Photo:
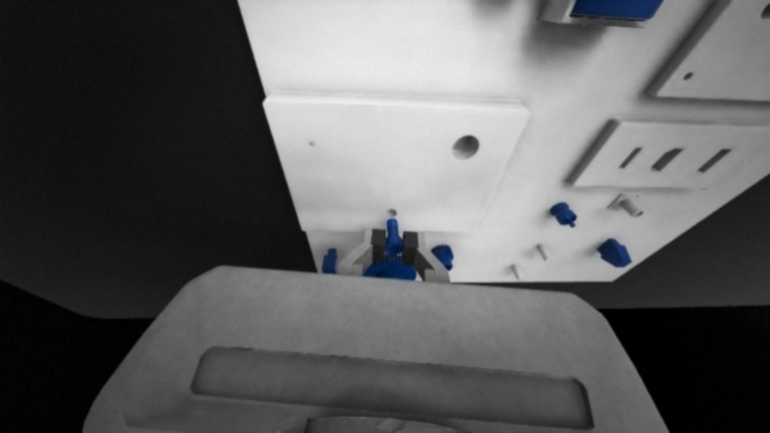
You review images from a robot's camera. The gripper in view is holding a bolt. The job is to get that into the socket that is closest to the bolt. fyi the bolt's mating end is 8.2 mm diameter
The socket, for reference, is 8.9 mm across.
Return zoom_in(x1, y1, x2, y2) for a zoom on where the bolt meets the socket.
zoom_in(340, 160, 450, 270)
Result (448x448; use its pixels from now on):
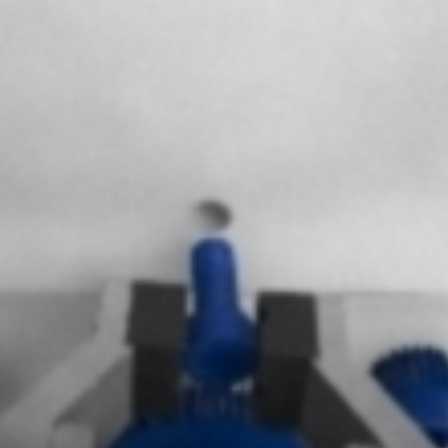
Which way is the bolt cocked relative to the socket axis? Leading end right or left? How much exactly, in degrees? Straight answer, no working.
0°
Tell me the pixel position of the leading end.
(212, 253)
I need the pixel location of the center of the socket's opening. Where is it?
(208, 218)
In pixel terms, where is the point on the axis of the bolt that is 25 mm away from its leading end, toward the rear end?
(219, 351)
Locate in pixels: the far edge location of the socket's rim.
(209, 235)
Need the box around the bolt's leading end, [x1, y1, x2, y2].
[190, 236, 234, 269]
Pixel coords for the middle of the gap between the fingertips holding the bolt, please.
(221, 307)
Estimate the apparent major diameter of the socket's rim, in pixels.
46 px
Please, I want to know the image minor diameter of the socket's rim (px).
33 px
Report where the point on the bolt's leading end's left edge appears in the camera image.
(191, 255)
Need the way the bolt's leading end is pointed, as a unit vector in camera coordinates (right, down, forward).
[-0.02, -0.64, 0.77]
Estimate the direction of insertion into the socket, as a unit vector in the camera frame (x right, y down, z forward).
[-0.03, -0.70, 0.71]
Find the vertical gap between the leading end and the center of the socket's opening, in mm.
9.3 mm
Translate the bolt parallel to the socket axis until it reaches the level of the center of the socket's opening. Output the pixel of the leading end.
(210, 219)
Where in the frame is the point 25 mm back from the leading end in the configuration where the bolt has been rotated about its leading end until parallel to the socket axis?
(220, 359)
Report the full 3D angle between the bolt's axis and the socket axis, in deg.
5°
